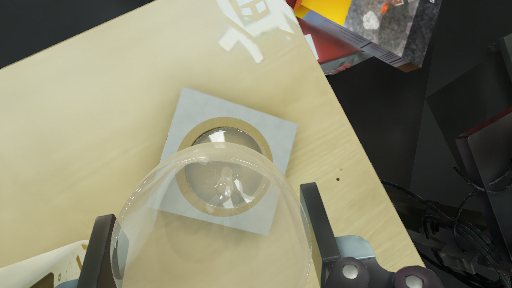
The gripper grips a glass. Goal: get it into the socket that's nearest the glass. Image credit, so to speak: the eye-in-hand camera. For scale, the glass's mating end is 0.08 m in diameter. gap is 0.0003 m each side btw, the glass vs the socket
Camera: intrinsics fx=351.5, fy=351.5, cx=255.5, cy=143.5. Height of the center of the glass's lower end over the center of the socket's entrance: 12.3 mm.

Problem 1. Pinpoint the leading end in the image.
(227, 168)
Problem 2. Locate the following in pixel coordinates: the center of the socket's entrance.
(225, 166)
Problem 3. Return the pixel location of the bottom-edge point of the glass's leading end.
(227, 209)
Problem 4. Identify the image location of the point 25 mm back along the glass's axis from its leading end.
(226, 173)
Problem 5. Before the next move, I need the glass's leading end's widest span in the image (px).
83 px
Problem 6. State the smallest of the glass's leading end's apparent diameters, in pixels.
81 px
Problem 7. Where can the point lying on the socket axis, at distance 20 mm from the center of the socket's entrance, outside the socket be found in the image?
(229, 167)
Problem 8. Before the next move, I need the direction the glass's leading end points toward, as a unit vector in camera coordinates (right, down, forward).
[-0.05, -0.09, 0.99]
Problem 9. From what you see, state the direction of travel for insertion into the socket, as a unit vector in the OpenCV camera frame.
[-0.27, 0.03, 0.96]
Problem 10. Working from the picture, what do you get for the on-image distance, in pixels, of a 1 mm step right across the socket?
1.0
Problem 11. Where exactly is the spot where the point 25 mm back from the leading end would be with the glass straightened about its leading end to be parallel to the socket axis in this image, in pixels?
(232, 169)
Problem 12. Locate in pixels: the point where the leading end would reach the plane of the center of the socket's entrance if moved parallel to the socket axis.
(225, 168)
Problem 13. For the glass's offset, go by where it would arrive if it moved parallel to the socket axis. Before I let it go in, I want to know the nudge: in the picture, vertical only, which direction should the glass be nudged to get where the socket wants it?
Up
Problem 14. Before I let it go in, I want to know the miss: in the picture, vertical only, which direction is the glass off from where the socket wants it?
Down
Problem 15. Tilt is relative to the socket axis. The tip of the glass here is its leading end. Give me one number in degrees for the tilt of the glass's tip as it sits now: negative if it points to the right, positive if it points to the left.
-13°
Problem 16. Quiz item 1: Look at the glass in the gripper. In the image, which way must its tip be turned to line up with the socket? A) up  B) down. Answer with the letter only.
B
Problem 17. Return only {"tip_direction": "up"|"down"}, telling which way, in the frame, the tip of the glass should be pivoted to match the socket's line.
{"tip_direction": "down"}
